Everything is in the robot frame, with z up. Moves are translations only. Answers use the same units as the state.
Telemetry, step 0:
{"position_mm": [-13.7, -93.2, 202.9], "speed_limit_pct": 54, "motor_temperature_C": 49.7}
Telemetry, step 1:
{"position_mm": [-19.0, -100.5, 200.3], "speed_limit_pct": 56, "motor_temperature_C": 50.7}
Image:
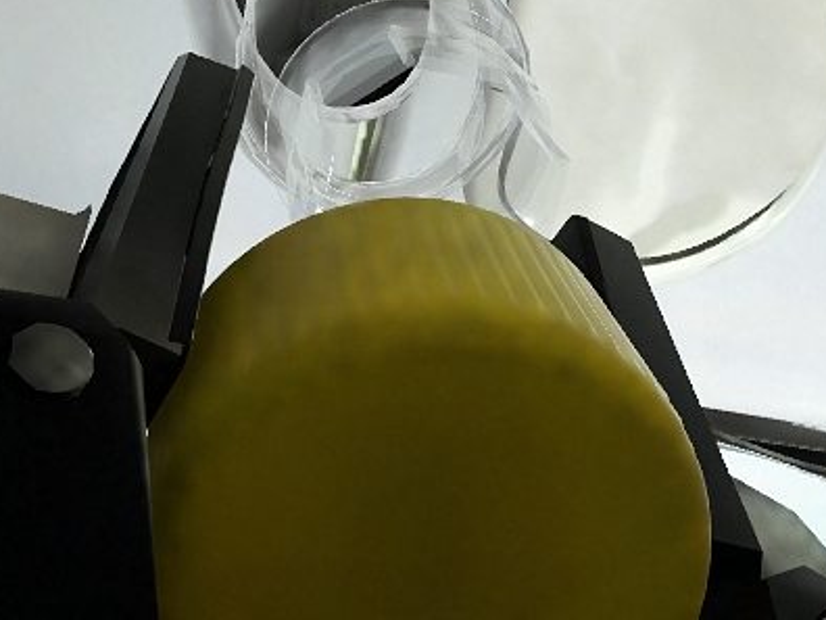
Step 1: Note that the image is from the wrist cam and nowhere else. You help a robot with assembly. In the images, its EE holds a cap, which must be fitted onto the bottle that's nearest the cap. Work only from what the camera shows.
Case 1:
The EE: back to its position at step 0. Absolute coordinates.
[-13.7, -93.2, 202.9]
